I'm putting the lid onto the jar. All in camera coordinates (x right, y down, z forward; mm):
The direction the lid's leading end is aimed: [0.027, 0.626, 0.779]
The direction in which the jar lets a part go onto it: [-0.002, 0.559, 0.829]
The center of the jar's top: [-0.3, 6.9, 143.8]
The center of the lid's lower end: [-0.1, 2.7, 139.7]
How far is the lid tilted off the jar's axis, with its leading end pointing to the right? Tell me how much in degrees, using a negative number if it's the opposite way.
2

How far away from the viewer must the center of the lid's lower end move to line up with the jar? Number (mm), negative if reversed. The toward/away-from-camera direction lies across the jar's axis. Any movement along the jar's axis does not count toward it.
-1.2

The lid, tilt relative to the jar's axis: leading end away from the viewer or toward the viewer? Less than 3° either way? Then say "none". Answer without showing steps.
toward
